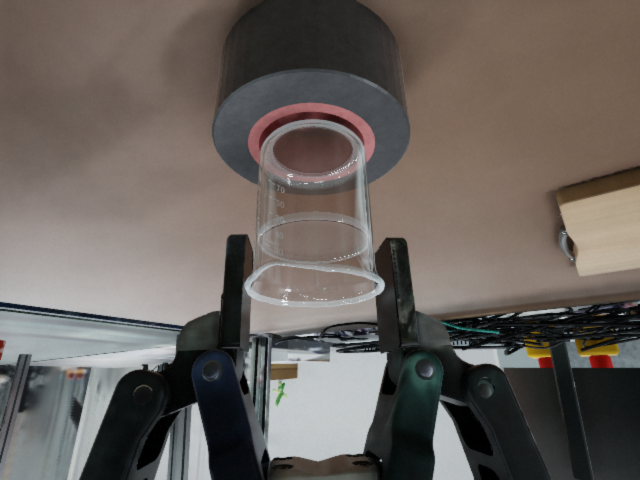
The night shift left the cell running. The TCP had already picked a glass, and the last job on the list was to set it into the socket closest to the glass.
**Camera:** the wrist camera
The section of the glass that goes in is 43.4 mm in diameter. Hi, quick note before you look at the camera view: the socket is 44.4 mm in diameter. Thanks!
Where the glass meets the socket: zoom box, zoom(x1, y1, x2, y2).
zoom(100, 10, 410, 320)
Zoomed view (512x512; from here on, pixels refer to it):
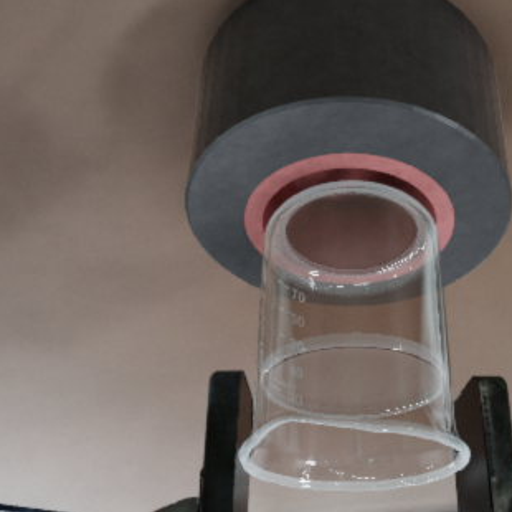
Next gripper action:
Move the glass 0.5 mm to the left and 2.0 mm further from the camera. Then slide it straight in.
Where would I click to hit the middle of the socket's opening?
(349, 229)
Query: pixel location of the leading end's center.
(352, 232)
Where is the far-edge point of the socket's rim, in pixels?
(350, 276)
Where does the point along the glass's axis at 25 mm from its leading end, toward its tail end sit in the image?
(352, 319)
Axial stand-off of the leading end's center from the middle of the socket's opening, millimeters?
2.3 mm
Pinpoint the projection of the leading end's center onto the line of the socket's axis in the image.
(349, 237)
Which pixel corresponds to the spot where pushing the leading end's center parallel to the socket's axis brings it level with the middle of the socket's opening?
(351, 224)
